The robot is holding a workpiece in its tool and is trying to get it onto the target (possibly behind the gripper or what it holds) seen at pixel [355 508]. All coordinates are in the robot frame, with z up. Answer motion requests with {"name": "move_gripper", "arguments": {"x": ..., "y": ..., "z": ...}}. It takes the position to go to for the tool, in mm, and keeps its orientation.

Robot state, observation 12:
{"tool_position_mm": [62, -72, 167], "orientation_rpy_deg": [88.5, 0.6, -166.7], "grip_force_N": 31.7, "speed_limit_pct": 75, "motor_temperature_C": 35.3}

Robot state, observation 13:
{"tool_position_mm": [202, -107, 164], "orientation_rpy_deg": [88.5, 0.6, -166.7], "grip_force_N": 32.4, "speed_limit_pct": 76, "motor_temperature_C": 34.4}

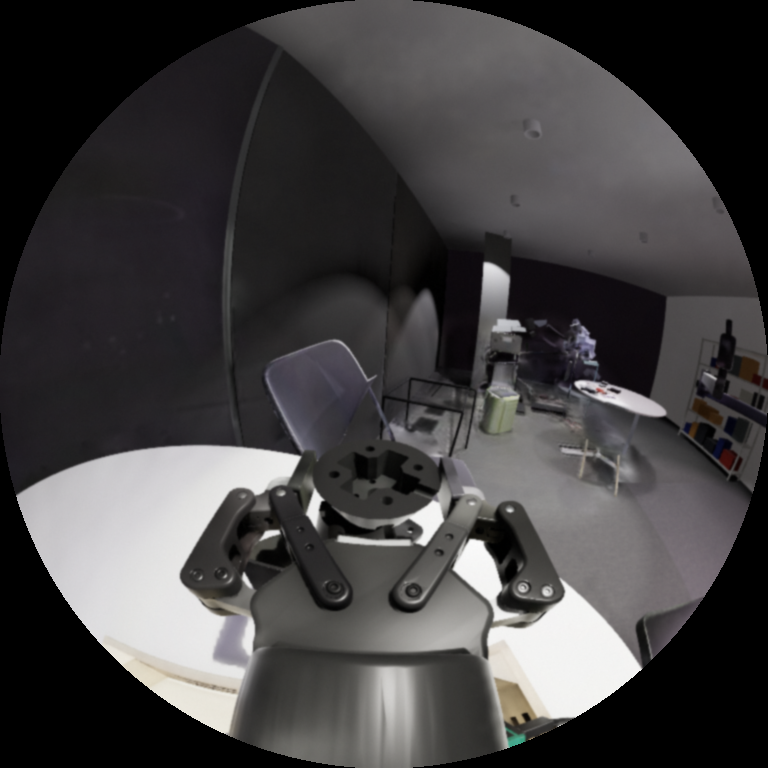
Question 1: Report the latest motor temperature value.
34.4 C
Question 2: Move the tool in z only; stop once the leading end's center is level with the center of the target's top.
{"name": "move_gripper", "arguments": {"x": 202, "y": -107, "z": 154}}
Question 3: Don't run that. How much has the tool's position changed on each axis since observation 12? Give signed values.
[140, -35, -3]
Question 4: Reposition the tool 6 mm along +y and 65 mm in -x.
{"name": "move_gripper", "arguments": {"x": 137, "y": -101, "z": 164}}
